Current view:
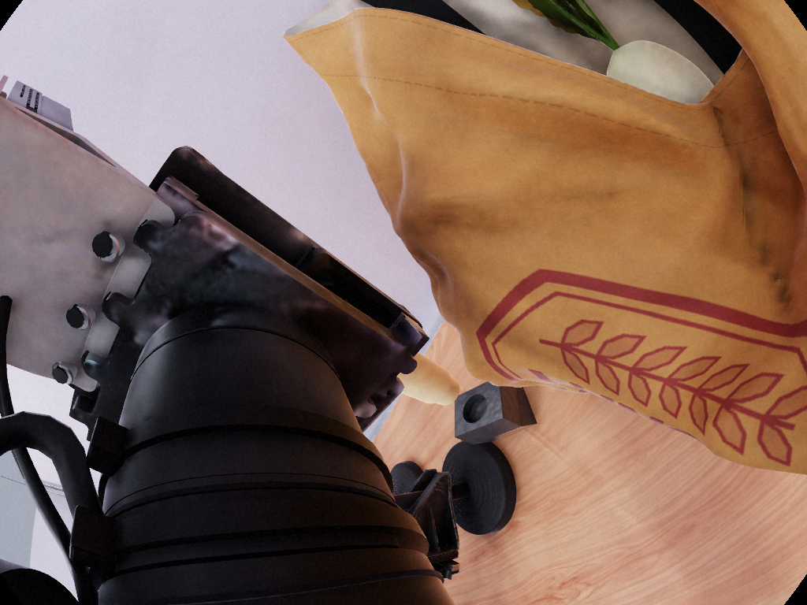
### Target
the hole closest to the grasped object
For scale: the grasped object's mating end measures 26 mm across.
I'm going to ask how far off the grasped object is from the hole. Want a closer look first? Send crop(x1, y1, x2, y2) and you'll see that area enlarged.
crop(380, 330, 520, 470)
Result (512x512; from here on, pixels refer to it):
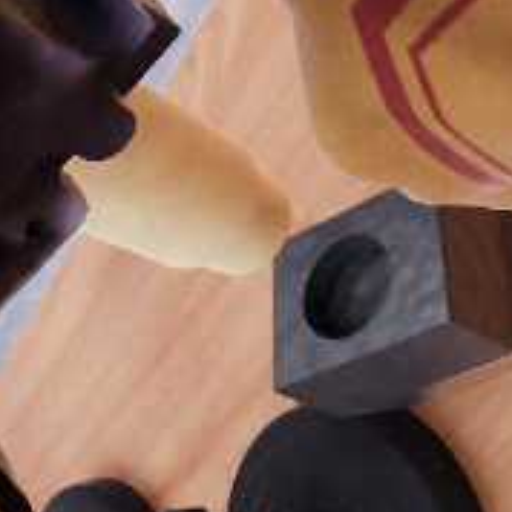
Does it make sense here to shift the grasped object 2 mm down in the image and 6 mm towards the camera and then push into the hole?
Not yet. Tilt the grasped object's back end 17 degrees away from the camera, pivoting on its leading end. Then make that move, and slide it straight in.
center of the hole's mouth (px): (345, 286)
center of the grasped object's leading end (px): (245, 223)
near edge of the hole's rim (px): (381, 304)
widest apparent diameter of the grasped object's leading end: 108 px
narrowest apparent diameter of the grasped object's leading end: 88 px
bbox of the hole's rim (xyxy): [303, 233, 390, 339]
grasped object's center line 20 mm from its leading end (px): (199, 201)
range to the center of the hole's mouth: 30.3 cm
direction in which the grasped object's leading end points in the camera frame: [0.61, 0.45, 0.66]
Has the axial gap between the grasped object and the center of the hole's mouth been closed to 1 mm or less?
no
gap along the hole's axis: 32 mm
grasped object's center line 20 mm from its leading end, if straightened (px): (183, 191)
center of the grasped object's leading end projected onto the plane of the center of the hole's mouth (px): (334, 269)
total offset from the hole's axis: 7 mm
